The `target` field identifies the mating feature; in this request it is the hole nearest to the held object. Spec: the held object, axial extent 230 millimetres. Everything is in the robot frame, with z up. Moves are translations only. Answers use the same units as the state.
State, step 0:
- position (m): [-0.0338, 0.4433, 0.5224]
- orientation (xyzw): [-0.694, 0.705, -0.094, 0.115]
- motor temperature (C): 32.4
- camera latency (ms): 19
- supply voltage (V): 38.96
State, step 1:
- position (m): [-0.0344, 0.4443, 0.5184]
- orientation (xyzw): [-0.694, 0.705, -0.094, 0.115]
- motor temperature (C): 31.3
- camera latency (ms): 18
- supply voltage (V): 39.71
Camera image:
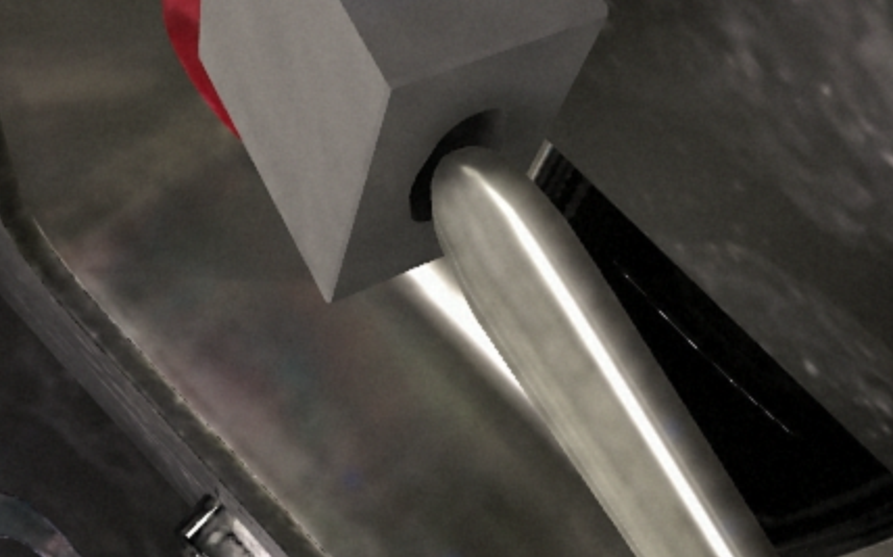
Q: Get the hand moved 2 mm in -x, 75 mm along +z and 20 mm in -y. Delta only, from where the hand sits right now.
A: [-0.0020, -0.0200, 0.0750]

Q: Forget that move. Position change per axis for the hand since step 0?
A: [-0.0006, 0.0010, -0.0040]
